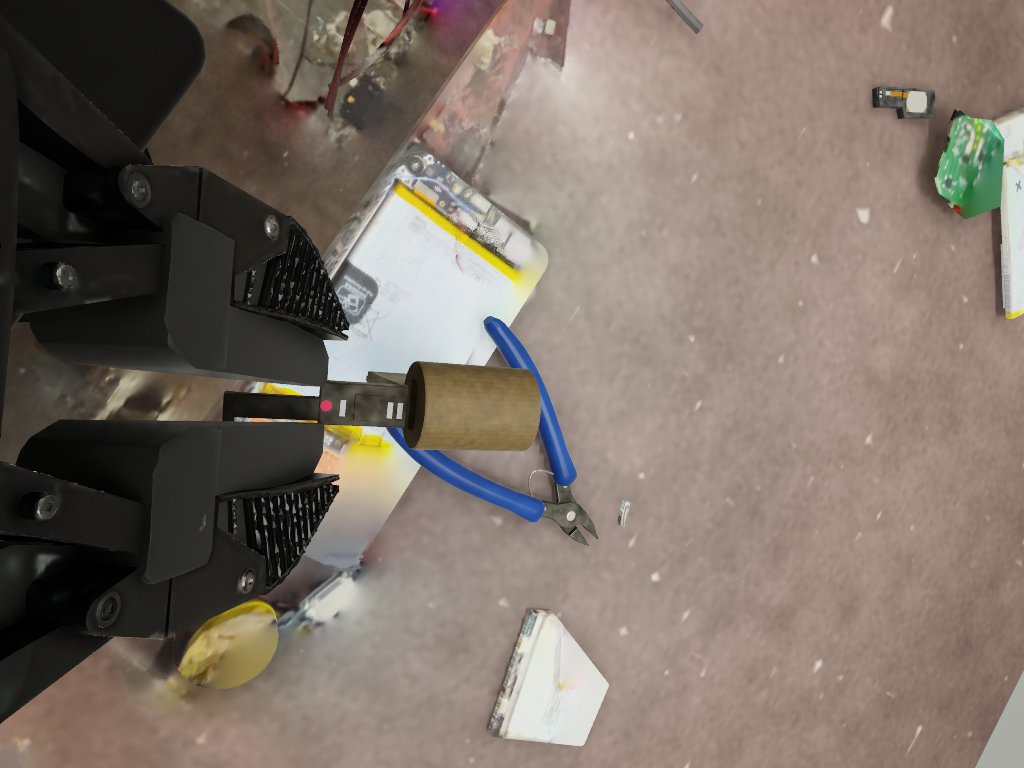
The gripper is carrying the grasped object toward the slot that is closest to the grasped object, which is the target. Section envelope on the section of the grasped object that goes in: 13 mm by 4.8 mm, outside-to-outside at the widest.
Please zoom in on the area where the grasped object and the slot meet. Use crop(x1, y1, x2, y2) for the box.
crop(250, 310, 450, 510)
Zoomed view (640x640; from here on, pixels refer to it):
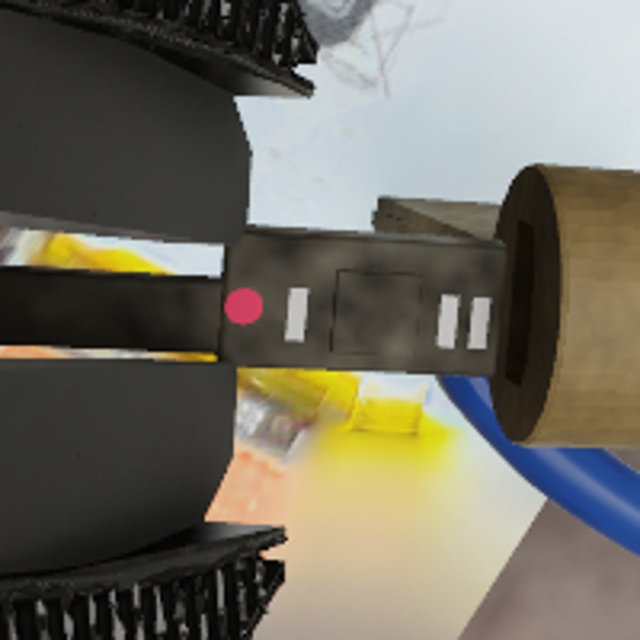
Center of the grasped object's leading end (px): [499, 308]
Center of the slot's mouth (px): [521, 304]
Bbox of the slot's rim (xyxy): [505, 220, 535, 387]
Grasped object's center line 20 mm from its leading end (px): [287, 297]
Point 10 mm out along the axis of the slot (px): [418, 299]
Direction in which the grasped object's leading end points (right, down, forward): [0.94, 0.06, 0.34]
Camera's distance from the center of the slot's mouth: 21.3 cm
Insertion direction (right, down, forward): [0.91, 0.06, 0.40]
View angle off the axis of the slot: 74°
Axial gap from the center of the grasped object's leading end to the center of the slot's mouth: 2.1 mm
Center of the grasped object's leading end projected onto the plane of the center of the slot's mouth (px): [521, 309]
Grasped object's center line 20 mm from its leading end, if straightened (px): [289, 299]
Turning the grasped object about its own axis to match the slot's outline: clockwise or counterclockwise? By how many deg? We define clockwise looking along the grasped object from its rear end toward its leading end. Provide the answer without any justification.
6° counterclockwise
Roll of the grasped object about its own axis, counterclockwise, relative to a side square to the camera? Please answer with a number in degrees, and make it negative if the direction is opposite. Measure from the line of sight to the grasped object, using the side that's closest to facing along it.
-14
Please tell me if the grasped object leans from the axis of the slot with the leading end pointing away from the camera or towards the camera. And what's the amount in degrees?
4° towards
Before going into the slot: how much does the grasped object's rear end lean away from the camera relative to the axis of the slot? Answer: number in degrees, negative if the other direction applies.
4
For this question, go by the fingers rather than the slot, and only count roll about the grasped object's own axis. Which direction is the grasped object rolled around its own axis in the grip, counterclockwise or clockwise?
Clockwise
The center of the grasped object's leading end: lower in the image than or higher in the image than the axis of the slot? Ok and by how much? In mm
0.5 mm lower
